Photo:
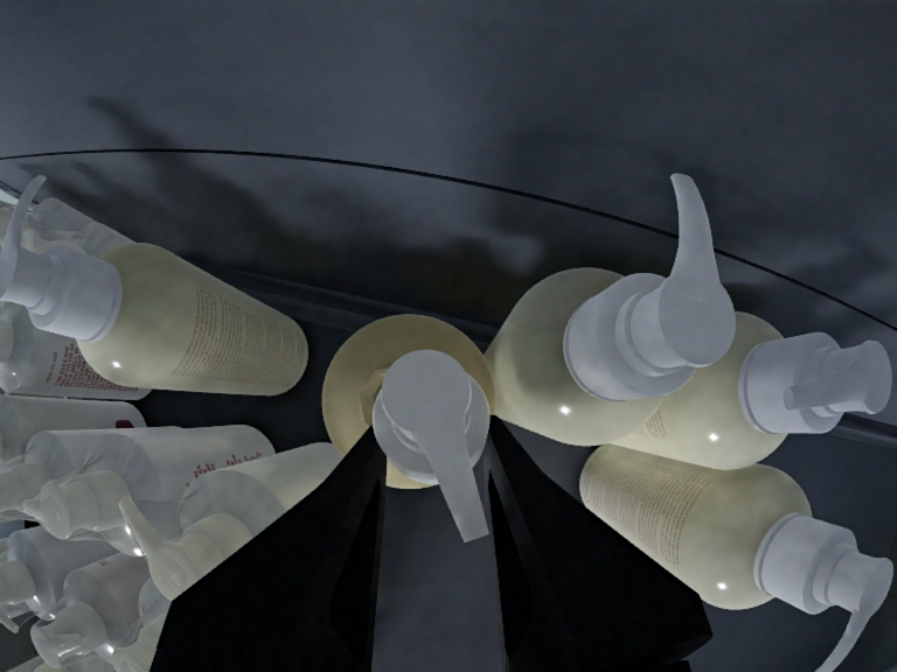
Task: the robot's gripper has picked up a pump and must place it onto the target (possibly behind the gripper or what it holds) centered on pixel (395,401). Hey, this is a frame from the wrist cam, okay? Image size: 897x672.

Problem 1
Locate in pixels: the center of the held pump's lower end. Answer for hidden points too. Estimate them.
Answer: (434, 433)
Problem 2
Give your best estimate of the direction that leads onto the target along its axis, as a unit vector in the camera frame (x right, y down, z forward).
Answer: [0.02, 0.15, 0.99]
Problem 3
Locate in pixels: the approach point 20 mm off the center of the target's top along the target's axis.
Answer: (384, 402)
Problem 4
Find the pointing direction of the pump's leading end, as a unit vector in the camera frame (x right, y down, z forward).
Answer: [0.01, 0.44, 0.90]
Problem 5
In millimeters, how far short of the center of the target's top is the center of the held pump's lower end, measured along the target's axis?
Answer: Can't tell exactly when looking along the axis: about 2 to 17 mm. A look from the side would help.
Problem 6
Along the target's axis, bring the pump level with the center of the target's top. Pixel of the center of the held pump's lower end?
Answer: (436, 430)
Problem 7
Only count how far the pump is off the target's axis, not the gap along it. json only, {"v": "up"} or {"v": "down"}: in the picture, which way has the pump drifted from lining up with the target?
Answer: {"v": "down"}
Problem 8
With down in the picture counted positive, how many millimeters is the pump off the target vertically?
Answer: 9 mm
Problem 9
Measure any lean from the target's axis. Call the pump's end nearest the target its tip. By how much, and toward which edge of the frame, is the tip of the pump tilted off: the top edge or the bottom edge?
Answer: 17° toward the bottom edge
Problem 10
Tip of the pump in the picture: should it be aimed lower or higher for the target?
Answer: higher
